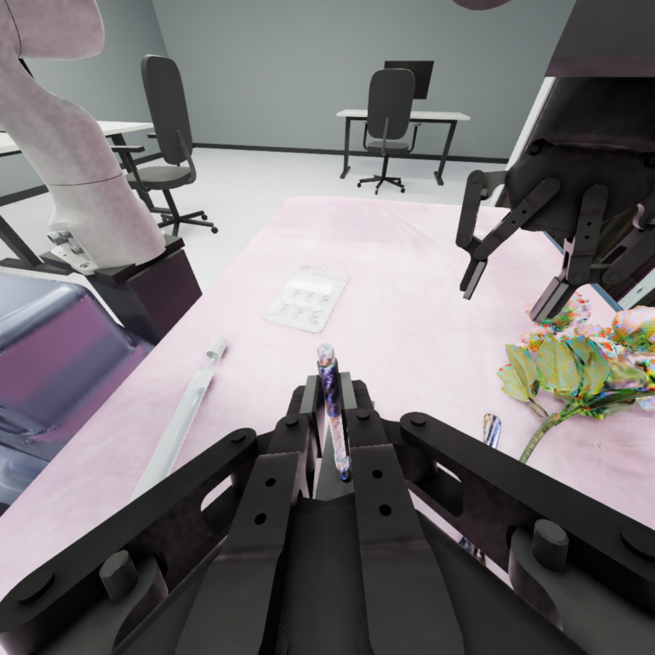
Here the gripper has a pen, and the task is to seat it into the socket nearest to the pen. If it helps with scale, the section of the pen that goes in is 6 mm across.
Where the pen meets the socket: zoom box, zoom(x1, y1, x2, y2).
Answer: zoom(290, 410, 390, 510)
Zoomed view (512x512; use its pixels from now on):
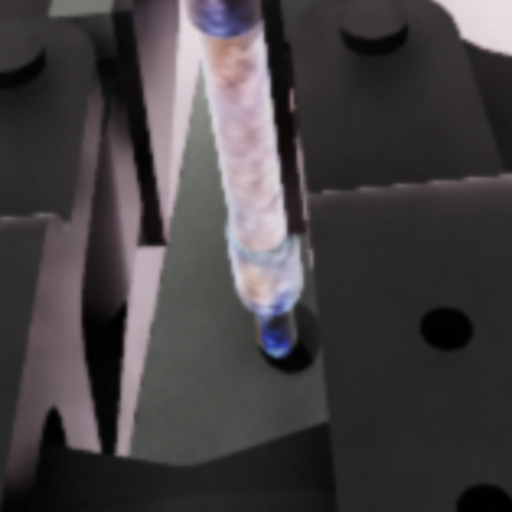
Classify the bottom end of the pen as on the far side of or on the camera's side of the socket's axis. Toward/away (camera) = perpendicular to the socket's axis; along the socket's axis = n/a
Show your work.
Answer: Lower end at (278, 339), socket at (289, 335)
Gap along the axis ≈ 7.3 mm
Pushed straight in, it lands at (275, 352)
Its miss has a component of 20.2 px towards the camera
Scale that way ≈ 6.7 px/mm
Offset = 20.2 / 6.7 = 3.0 mm
Answer: Camera's side
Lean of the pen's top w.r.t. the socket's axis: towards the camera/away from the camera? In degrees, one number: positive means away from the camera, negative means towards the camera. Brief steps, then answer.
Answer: Lower end at (278, 339)
50 mm back along its center line: (254, 178)
If it were straight, that would be at (299, 227)
The difference has a component of 37.0 px away from the camera
At about 7.64 px/mm, that's 37.0 / 7.64 = 4.8 mm
Its top leans asin(4.8 / 50) = 6° that way, so its lower end points towards the camera
Answer: +6
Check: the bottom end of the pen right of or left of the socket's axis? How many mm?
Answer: 1.6 mm left
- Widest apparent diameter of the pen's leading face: 40 px
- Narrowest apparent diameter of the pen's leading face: 37 px
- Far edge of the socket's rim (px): (295, 301)
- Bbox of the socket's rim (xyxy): [256, 299, 321, 373]
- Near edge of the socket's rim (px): (282, 372)
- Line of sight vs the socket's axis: 16°
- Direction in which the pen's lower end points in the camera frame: [0.11, 0.80, 0.59]
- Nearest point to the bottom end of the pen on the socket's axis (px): (291, 322)
